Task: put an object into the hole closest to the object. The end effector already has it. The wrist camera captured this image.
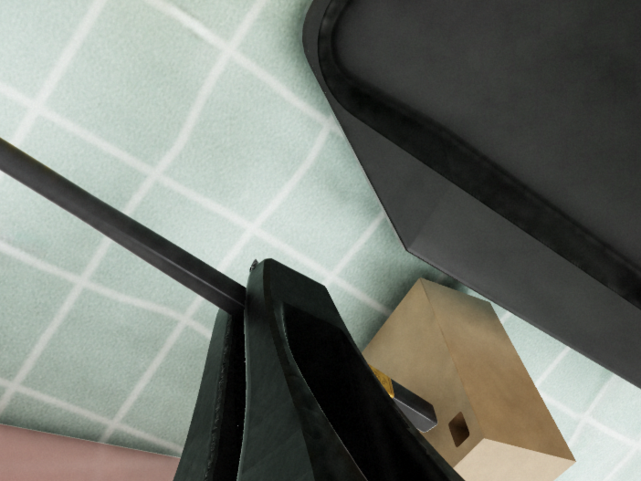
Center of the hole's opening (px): [458, 429]
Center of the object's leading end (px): [429, 419]
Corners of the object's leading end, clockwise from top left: [419, 414], [433, 404], [440, 424], [424, 434]
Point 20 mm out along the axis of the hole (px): [399, 414]
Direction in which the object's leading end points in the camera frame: [0.74, 0.57, 0.37]
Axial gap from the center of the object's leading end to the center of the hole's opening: 9.9 mm
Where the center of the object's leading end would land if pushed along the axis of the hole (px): [458, 426]
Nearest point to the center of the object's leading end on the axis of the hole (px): [430, 421]
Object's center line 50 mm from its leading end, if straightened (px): [264, 377]
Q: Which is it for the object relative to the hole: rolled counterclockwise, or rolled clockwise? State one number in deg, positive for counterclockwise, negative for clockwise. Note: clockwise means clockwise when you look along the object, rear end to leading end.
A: 0
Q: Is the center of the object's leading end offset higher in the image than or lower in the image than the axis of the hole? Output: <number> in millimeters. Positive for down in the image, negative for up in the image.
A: -0.6
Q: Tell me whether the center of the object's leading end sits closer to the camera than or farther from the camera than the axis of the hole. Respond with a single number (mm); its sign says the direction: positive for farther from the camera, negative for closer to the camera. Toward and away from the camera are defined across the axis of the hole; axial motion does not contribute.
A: 0.5
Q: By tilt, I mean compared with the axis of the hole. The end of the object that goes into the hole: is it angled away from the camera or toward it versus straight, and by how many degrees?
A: Away from the camera, 10°
